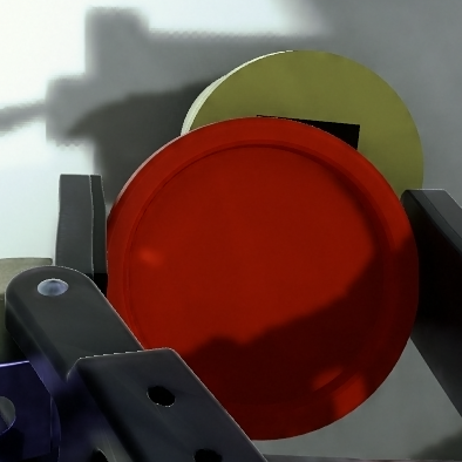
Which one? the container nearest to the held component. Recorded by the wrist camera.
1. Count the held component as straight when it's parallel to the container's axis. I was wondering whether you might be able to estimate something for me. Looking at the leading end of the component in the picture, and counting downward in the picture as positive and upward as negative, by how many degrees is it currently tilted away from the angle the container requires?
+6°
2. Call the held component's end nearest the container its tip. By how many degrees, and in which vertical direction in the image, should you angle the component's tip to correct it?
6° up
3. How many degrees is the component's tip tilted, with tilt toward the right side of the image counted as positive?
-2°
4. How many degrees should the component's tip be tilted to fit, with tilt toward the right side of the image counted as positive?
2°
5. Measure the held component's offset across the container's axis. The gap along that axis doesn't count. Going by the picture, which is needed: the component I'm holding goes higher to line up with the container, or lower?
higher
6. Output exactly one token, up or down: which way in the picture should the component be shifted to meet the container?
up
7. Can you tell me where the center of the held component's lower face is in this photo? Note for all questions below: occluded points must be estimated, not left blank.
(251, 272)
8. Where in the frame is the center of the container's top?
(302, 171)
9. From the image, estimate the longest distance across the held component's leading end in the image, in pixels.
311
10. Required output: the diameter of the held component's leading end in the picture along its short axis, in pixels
305
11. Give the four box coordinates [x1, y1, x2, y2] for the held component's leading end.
[97, 118, 405, 429]
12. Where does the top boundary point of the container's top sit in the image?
(304, 49)
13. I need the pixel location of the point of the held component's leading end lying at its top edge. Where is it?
(250, 118)
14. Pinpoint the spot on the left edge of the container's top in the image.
(180, 171)
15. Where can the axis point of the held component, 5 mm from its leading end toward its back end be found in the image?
(258, 276)
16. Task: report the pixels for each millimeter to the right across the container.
5.3
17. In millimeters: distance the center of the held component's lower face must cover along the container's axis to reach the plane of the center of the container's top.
Unclear from nearly end-on: probably 20 to 39 mm. A look from the side would help.
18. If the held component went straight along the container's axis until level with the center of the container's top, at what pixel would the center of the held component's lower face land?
(229, 242)
